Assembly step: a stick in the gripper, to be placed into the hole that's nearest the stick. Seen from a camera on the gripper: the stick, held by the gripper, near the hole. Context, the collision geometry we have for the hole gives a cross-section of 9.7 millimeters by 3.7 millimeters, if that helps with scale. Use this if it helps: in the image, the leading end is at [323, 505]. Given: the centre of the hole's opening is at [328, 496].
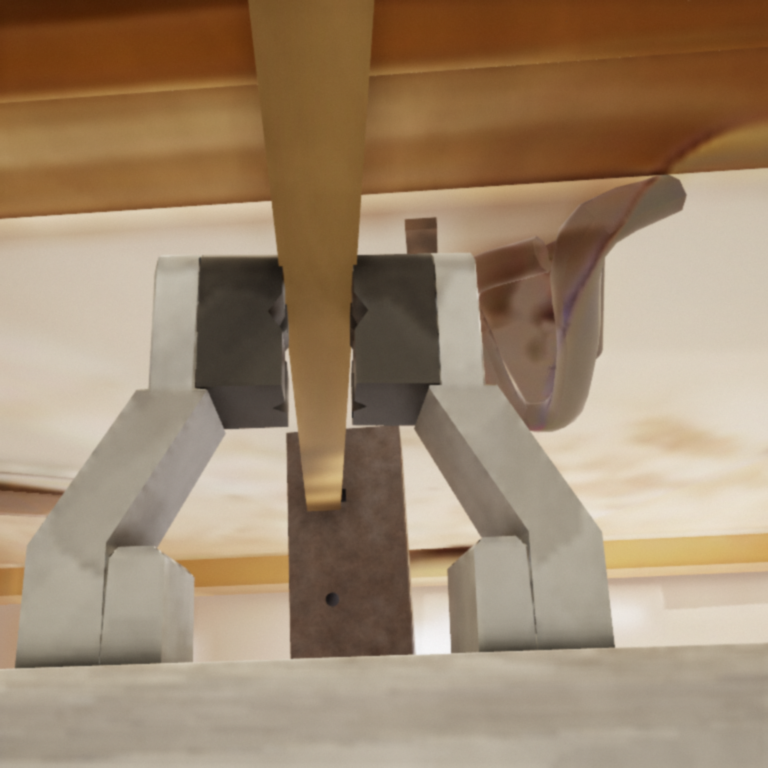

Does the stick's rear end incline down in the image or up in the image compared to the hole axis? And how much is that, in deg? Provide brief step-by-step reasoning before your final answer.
Leading end at [323, 505]
50 mm back along its center line: [322, 458]
If it were straight, that would be at [297, 456]
The difference has a component of 2.3 px down in the image
At about 4.44 px/mm, that's 2.3 / 4.44 = 0.5 mm
Its rear end leans asin(0.5 / 50) = 1° that way, so its leading end points up in the image
Final answer: Down, 1 degree
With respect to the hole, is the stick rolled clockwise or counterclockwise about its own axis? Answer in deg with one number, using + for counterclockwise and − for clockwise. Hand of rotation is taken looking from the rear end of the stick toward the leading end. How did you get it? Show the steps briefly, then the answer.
Across its leading end, its midline runs from [307, 505] to [340, 504]
Matched to the hole, that would run from [307, 505] to [340, 504]
So it's rolled about 0°
Final answer: 0
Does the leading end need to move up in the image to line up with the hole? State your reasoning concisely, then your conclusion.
Leading end at [323, 505], hole at [328, 496]
Gap along the axis ≈ 8.4 mm
Pushed straight in, it lands at [327, 511]
Its miss has a component of 15.3 px down in the image
Scale that way ≈ 3.49 px/mm
Offset = 15.3 / 3.49 = 4.4 mm
Final answer: Yes
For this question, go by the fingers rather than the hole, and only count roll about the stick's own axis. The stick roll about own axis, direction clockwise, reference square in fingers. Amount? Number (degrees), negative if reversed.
-1
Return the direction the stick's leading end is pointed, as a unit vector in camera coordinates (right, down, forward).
[-0.06, 0.33, 0.94]
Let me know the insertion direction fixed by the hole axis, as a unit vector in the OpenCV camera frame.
[0.05, 0.34, 0.94]
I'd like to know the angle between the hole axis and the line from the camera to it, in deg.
14 degrees
